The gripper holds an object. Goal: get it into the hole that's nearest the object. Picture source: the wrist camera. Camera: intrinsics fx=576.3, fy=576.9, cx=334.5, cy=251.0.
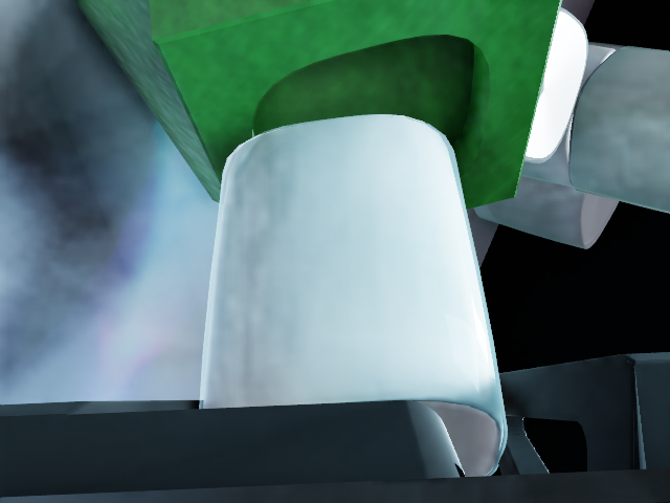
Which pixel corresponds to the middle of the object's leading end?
(344, 201)
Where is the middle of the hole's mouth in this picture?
(375, 142)
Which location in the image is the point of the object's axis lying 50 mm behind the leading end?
(350, 327)
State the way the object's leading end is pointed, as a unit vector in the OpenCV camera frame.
[-0.03, -0.79, 0.62]
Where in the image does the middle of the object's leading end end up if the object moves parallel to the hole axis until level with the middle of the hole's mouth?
(337, 179)
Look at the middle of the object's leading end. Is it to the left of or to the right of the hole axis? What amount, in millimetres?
Left, 16 mm
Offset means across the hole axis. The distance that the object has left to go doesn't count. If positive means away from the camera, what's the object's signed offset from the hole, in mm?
+12 mm
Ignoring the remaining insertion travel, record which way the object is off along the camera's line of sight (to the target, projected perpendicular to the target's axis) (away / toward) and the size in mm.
Away, 12 mm
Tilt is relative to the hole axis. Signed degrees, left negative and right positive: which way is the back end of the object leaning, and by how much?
-9°
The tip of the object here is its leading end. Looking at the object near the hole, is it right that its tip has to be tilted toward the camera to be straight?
Yes
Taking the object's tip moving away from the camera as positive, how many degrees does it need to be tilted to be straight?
-8°
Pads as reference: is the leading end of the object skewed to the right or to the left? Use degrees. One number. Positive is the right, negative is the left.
0
